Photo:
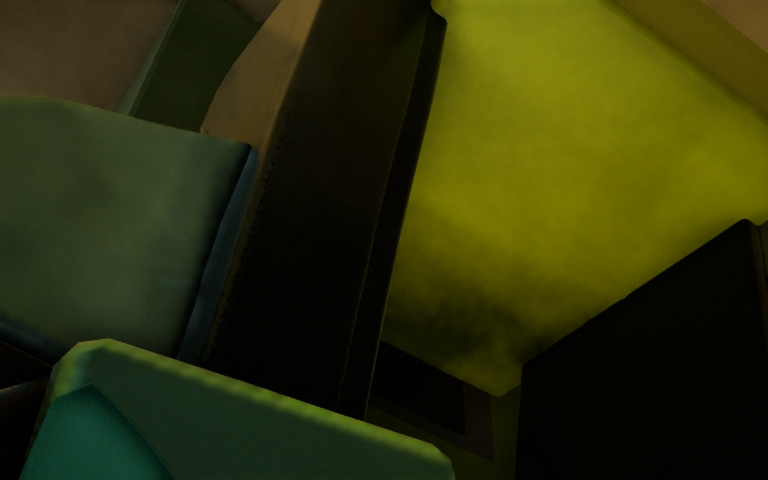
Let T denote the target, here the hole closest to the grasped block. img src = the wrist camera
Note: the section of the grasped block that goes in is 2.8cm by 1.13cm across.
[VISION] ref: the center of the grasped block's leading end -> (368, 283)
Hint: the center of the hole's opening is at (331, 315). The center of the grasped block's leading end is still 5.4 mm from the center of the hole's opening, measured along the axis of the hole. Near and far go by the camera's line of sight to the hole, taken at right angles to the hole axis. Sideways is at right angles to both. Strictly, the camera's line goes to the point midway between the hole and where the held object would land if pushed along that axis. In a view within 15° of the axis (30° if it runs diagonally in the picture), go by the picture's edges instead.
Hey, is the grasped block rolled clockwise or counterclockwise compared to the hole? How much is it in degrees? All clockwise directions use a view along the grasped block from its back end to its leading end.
counterclockwise, 1°

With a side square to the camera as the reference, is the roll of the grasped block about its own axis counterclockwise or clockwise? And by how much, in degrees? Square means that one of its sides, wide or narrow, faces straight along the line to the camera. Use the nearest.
counterclockwise, 30°

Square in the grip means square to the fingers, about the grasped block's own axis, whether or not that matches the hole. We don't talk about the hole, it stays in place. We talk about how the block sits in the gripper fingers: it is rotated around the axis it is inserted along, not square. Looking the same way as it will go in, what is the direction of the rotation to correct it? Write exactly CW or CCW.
CW

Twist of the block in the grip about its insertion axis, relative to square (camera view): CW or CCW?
CCW

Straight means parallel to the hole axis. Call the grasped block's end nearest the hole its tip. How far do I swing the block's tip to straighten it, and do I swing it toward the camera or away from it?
3°, toward the camera

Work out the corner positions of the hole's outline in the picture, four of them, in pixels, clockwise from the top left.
(196, 191), (461, 333), (465, 438), (164, 292)

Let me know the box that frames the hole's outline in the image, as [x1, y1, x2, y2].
[164, 191, 465, 438]

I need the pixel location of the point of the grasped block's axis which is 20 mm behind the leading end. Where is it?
(533, 135)

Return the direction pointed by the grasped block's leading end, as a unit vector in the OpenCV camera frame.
[-0.59, 0.55, 0.59]

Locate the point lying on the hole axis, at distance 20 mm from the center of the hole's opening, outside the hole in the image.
(477, 166)

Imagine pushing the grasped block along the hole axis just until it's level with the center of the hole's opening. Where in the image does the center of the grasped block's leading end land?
(333, 319)

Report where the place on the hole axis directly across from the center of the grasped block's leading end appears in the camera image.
(366, 279)
